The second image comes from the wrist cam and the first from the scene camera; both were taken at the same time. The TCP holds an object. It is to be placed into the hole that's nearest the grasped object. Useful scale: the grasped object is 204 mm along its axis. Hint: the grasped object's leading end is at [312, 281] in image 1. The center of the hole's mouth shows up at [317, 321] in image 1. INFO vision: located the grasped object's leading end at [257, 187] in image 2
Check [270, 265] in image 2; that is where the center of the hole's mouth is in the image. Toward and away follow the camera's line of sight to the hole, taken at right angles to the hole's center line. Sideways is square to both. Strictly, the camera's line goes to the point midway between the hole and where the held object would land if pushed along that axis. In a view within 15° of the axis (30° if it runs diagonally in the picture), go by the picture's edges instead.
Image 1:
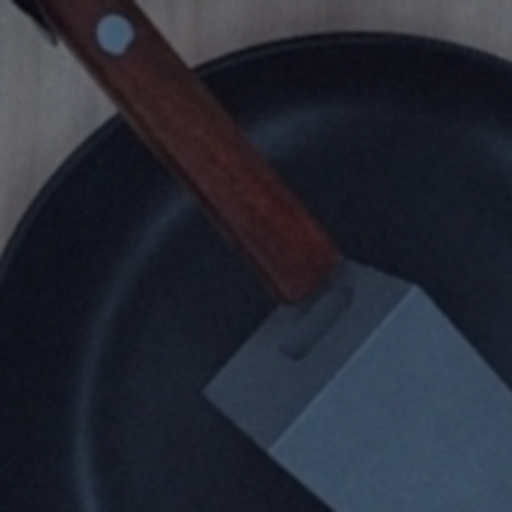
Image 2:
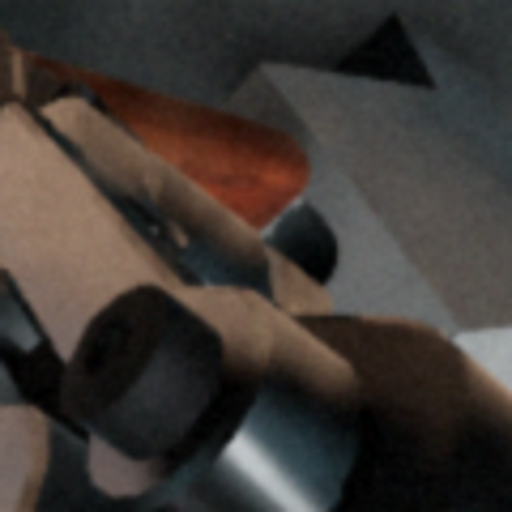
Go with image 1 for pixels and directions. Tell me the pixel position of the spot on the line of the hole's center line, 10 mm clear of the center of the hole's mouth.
[286, 290]

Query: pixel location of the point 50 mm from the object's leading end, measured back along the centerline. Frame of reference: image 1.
[153, 87]

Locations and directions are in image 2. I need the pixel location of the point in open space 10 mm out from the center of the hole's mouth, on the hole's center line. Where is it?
[233, 267]

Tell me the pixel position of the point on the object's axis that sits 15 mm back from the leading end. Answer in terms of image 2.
[203, 173]

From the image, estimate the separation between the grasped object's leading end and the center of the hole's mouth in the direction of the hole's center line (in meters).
0.0036 m

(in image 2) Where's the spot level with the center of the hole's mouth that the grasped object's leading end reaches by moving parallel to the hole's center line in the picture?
[270, 188]

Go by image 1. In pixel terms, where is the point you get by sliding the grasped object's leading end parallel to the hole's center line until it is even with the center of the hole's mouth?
[323, 292]

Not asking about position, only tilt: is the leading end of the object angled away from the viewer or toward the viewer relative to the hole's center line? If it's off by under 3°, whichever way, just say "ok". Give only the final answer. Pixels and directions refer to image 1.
Toward

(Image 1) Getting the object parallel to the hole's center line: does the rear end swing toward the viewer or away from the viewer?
Toward

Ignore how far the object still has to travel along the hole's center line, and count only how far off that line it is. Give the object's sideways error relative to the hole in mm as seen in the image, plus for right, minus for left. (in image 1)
+5.3 mm

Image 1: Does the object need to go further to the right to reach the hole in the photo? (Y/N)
N

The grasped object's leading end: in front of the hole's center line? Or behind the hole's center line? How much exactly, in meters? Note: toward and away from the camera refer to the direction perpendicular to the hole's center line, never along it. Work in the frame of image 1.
Behind, 0.0086 m

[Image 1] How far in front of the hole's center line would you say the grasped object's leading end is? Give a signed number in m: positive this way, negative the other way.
-0.0086
